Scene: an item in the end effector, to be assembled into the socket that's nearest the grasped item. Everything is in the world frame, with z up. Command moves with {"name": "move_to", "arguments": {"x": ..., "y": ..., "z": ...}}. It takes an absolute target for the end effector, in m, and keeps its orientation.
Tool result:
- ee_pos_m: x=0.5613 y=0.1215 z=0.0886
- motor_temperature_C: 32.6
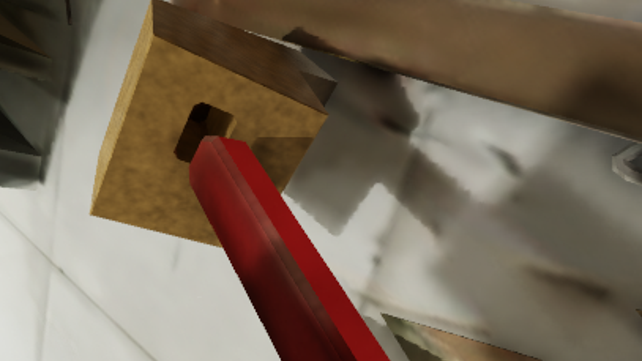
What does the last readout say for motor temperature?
32.6 C
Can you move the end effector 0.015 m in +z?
{"name": "move_to", "arguments": {"x": 0.5613, "y": 0.1215, "z": 0.1036}}
